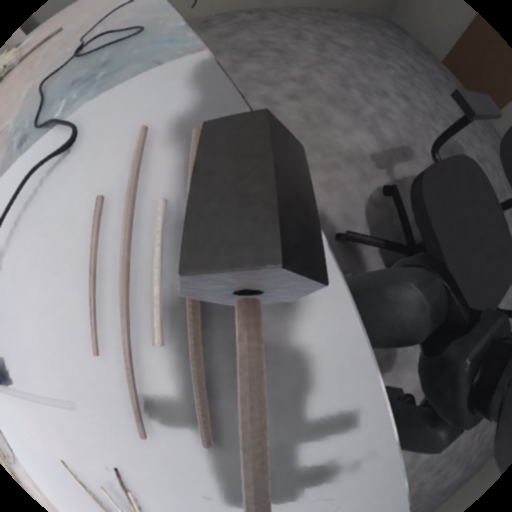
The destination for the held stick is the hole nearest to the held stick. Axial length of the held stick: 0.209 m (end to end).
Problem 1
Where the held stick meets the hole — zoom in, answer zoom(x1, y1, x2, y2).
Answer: zoom(190, 270, 310, 390)
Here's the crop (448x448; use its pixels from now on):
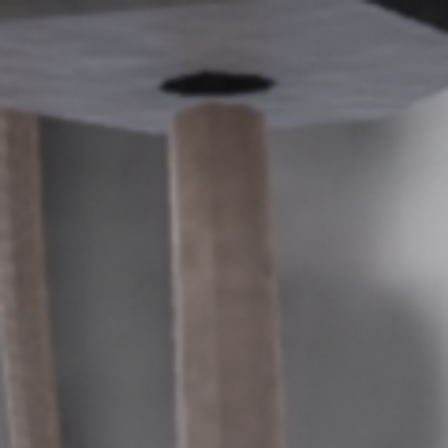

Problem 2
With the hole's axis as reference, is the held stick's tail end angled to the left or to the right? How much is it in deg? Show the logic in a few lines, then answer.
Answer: Leading end at (215, 116)
10 mm back along its center line: (220, 251)
If it were straight, that would be at (218, 252)
The difference has a component of 2.0 px to the right
At about 14.24 px/mm, that's 2.0 / 14.24 = 0.1 mm
Its tail end leans asin(0.1 / 10) = 1° that way, so its leading end points to the left
So: right, 1°

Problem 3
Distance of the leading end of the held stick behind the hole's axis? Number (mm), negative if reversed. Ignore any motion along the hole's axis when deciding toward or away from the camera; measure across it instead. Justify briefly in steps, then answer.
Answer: Leading end at (215, 116), hole at (218, 85)
Gap along the axis ≈ 2.2 mm
Pushed straight in, it lands at (215, 87)
Its miss has a component of 1.7 px away from the viewer
Scale that way ≈ 3.0 px/mm
Offset = 1.7 / 3.0 = 0.6 mm
So: 0.6

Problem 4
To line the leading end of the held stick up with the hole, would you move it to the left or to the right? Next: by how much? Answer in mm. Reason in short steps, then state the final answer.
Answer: Leading end at (215, 116), hole at (218, 85)
Gap along the axis ≈ 2.2 mm
Pushed straight in, it lands at (215, 87)
Its miss has a component of 3.0 px to the left
Scale that way ≈ 13.58 px/mm
Offset = 3.0 / 13.58 = 0.2 mm
So: right, 0.2 mm

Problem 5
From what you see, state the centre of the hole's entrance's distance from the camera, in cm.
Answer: 6.2 cm

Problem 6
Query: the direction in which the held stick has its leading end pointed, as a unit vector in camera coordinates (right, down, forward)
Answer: [-0.04, -0.87, 0.49]

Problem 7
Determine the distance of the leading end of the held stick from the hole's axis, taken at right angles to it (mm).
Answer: 0.6 mm
